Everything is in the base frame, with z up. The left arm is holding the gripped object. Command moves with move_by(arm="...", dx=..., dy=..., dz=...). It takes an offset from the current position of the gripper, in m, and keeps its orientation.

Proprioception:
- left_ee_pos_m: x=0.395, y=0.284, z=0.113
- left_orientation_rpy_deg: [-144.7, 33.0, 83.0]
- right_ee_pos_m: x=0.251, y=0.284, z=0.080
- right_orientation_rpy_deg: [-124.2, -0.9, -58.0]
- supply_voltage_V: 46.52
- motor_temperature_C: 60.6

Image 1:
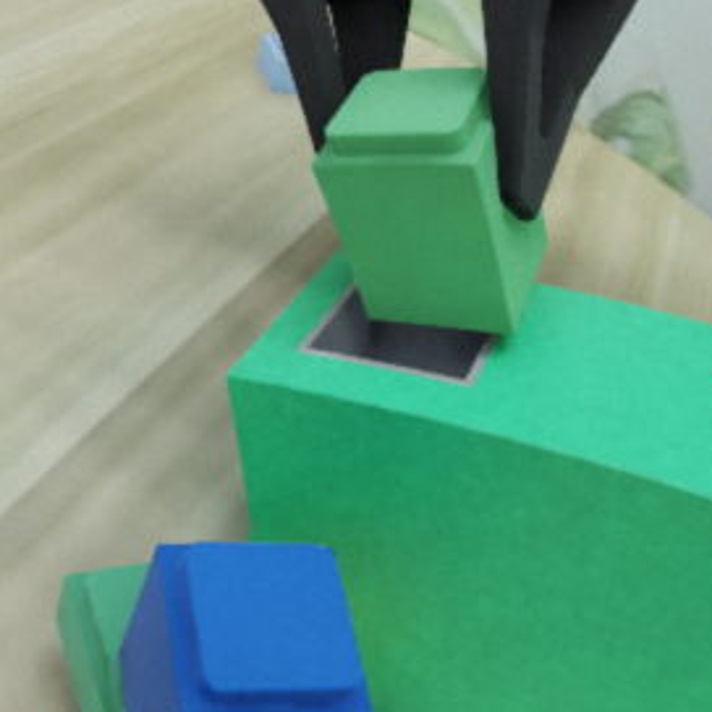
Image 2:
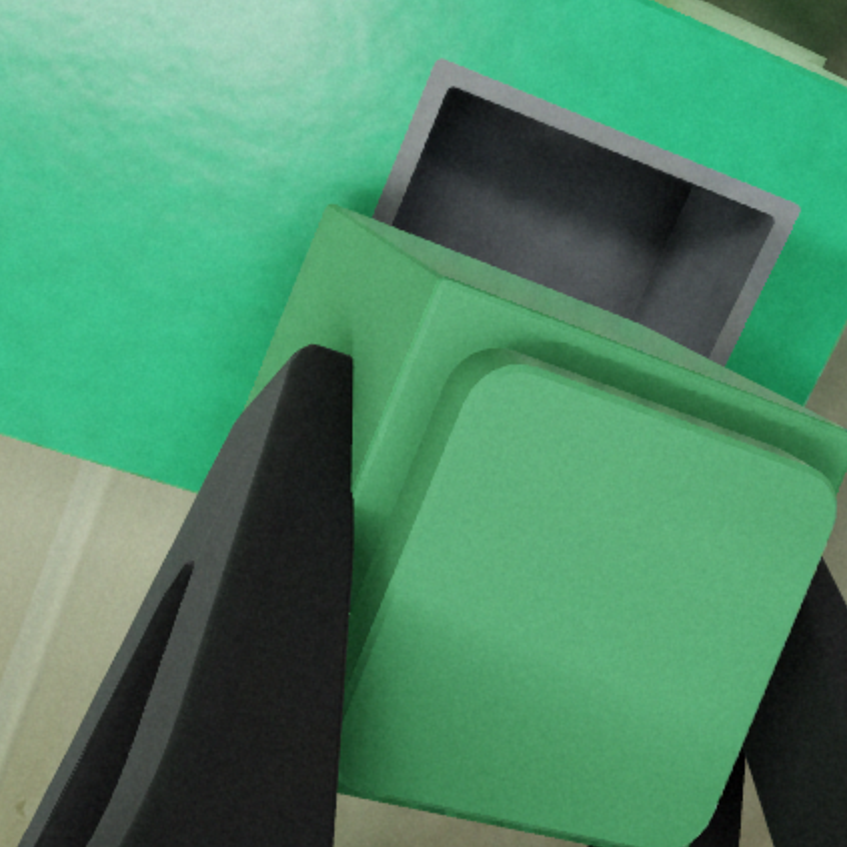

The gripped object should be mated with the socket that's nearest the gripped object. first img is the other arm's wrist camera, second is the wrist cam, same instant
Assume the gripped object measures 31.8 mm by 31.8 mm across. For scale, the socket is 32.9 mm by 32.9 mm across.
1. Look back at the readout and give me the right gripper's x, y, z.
x=0.251, y=0.284, z=0.080
